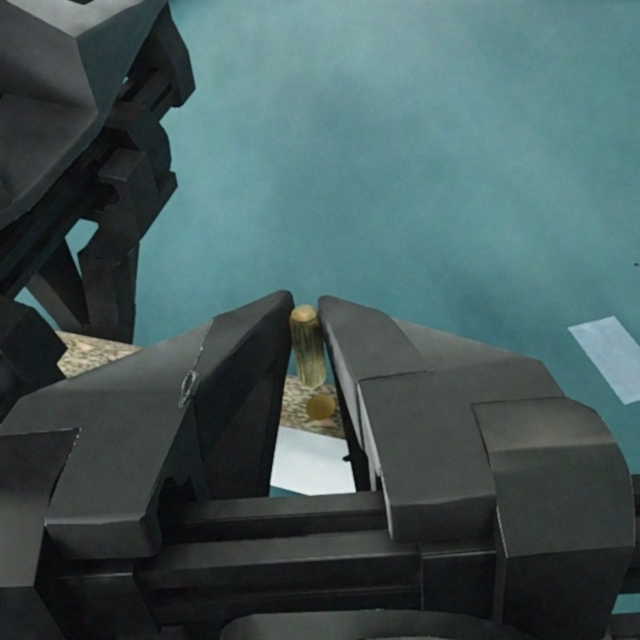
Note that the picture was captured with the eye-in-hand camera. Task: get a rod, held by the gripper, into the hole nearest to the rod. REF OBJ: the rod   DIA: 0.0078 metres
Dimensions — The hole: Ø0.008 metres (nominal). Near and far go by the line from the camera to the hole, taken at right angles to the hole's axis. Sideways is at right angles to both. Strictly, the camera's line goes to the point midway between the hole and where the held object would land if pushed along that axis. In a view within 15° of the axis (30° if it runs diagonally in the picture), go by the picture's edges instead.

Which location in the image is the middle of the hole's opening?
(320, 407)
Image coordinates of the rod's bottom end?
(312, 379)
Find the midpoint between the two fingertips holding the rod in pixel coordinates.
(305, 308)
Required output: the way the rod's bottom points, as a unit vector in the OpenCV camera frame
[0.08, 0.72, 0.68]
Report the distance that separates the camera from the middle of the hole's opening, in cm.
16.2 cm
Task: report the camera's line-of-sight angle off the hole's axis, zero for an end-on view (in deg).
32
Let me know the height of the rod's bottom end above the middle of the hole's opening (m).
0.0039
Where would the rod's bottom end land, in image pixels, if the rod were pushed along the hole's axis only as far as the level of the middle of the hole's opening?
(316, 387)
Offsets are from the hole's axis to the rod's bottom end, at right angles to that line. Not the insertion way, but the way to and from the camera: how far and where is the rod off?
6.4 mm too far from the camera
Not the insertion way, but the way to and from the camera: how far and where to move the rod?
6.4 mm closer to the camera
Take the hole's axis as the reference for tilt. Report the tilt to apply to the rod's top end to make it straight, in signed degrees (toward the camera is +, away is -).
+6°
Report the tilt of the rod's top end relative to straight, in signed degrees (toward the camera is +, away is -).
-6°
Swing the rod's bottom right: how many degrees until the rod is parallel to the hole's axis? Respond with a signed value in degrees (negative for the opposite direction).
10
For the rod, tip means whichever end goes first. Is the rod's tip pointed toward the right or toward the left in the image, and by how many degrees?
Toward the left, 10°
